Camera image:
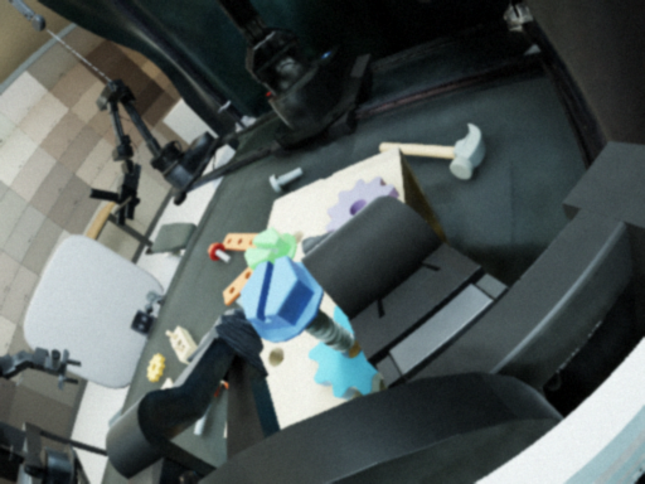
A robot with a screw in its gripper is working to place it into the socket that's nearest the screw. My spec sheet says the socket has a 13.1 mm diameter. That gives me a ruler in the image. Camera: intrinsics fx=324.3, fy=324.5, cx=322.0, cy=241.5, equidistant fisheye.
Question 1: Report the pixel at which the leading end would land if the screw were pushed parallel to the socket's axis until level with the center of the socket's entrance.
(351, 345)
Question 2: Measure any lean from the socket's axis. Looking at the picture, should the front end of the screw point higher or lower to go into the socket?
higher
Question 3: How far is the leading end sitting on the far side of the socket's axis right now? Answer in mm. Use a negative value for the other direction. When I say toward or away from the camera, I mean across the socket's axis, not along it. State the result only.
0
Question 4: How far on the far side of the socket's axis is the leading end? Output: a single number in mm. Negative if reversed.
0
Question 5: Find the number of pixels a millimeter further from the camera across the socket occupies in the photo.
1.6
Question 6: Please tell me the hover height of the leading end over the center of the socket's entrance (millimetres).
6
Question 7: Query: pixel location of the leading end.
(345, 342)
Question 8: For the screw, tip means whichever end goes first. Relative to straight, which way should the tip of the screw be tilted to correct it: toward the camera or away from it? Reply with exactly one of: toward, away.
toward
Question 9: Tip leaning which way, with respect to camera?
Away from the camera.
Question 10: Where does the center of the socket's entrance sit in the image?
(351, 345)
